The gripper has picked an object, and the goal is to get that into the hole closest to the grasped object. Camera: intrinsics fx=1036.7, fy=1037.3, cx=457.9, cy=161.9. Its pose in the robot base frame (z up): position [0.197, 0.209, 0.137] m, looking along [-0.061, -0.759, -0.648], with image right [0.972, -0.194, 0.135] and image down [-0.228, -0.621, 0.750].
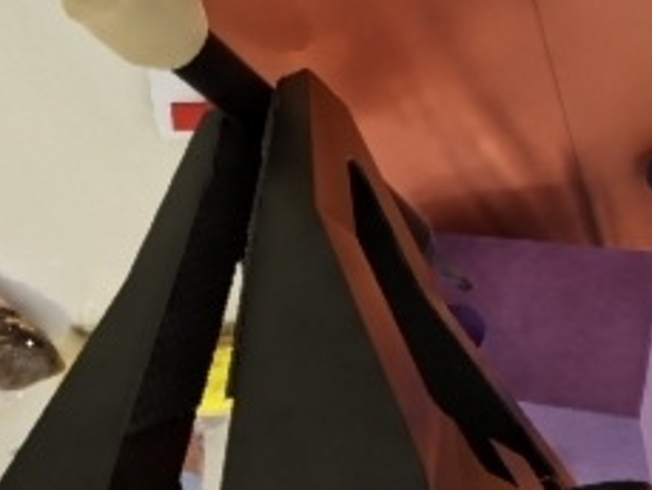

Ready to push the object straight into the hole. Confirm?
No. Tilt the object's back end 14° to the right and 6° away from the viewer, pivoting on its leading end. Shift the object 7 mm to the left and 7 mm toward the viewer. Then slide it straight in.

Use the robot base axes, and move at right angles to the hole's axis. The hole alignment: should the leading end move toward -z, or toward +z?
+z

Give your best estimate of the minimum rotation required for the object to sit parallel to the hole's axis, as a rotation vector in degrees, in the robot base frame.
[-8, 0, -13]

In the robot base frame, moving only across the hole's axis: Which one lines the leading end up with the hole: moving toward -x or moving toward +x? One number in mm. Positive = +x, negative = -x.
-5

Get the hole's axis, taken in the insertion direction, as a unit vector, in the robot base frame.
[0.02, -1.00, 0.00]
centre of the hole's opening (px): (453, 332)
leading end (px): (471, 290)
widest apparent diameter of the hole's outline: 66 px
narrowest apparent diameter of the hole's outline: 56 px
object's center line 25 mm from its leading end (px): (418, 245)
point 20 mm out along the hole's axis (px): (429, 279)
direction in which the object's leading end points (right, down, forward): [0.40, 0.43, 0.81]
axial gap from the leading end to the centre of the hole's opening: 1 mm
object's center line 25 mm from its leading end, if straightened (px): (443, 219)
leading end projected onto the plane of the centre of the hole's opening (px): (472, 294)
